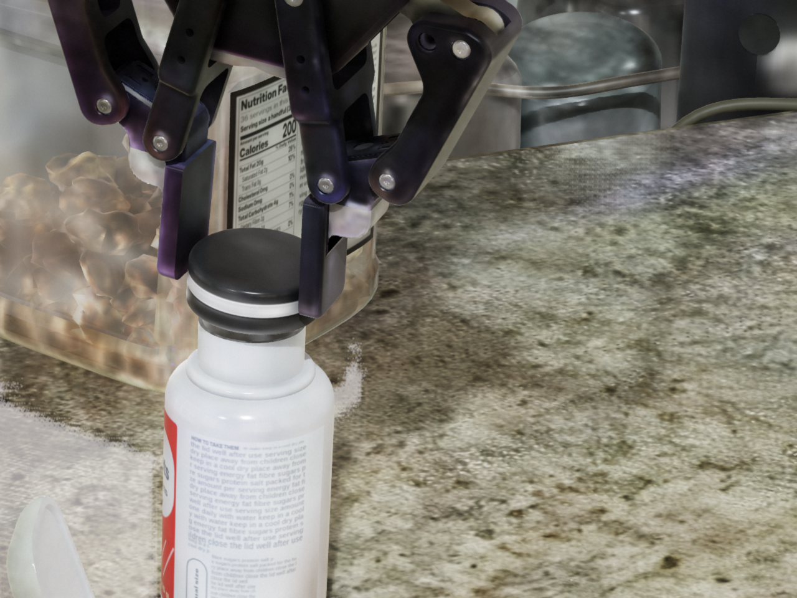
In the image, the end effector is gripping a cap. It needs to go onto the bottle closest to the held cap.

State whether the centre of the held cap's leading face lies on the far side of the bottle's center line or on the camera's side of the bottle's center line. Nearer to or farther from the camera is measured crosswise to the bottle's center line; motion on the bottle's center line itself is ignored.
camera's side
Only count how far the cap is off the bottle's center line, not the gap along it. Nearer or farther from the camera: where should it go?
farther
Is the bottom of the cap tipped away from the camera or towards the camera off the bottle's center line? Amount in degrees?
away, 5°
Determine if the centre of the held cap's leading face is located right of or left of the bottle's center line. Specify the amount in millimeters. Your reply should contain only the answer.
right, 0.4 mm
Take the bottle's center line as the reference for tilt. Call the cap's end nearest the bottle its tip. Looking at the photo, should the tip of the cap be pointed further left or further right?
It should be pointed further right.
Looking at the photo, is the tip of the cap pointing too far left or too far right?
It's pointing too far left.
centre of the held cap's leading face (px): [254, 301]
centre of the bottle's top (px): [252, 319]
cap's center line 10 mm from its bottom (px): [256, 271]
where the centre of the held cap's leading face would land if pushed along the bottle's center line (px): [253, 326]
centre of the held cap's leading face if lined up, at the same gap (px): [253, 294]
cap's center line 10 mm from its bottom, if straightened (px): [255, 269]
